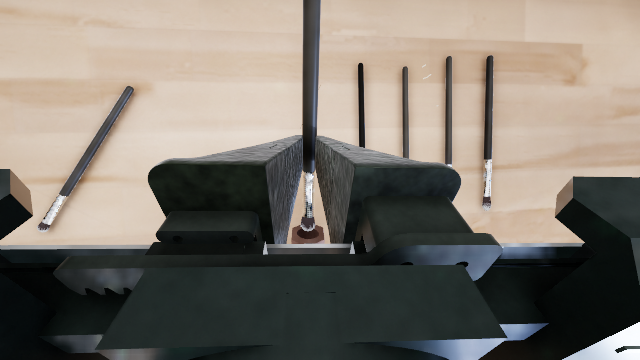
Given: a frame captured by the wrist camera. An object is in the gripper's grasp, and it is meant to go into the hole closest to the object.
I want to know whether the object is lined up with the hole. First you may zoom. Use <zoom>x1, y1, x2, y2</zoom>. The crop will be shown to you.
<zoom>280, 170, 380, 270</zoom>
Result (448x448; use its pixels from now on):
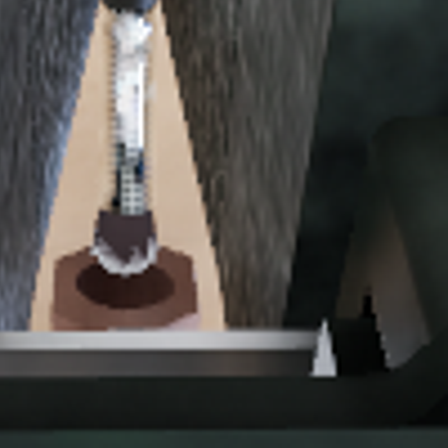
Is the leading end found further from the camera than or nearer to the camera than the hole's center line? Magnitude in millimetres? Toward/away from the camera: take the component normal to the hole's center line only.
0.6 mm further
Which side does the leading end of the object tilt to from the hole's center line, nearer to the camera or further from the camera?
Further
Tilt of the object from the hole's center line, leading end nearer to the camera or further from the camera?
Further
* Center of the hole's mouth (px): (125, 284)
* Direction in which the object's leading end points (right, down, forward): [-0.04, 0.81, 0.59]
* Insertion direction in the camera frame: [-0.03, 0.89, 0.46]
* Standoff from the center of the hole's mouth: 2.0 mm
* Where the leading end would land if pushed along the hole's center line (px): (125, 281)
